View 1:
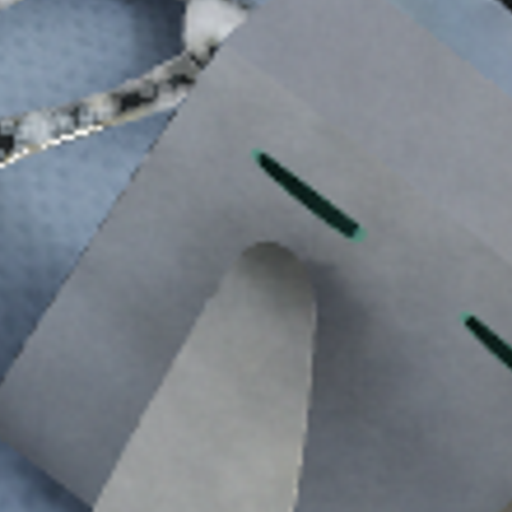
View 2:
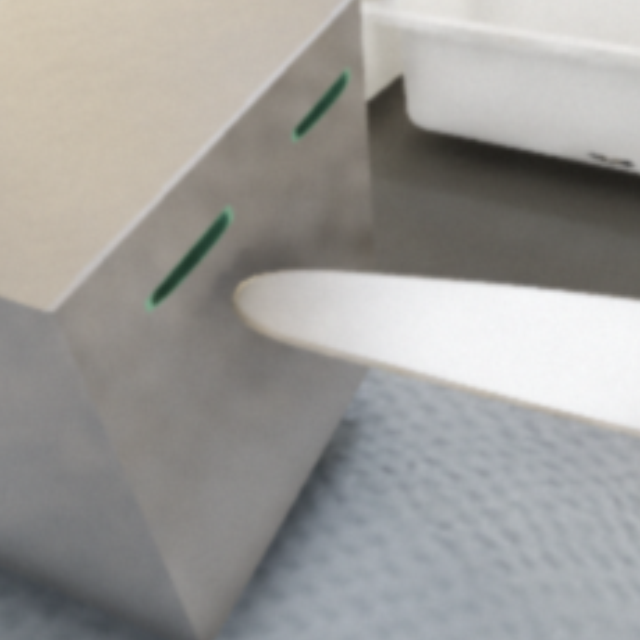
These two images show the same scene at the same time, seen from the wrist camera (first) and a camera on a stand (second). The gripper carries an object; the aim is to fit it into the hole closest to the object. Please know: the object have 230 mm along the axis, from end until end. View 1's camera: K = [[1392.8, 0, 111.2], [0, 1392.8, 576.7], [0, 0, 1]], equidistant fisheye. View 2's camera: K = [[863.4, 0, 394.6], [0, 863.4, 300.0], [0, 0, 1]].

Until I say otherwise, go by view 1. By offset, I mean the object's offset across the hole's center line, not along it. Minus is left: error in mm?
-1.2 mm

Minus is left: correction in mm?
1.2 mm

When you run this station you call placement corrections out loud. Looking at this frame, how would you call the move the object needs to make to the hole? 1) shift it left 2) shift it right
2

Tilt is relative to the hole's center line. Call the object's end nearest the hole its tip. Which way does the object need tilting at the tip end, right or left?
Right

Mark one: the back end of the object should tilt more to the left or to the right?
left

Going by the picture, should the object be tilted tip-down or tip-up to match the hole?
tip-down

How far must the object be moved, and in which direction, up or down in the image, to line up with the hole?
5.3 mm up

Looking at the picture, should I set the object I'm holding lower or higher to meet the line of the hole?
higher
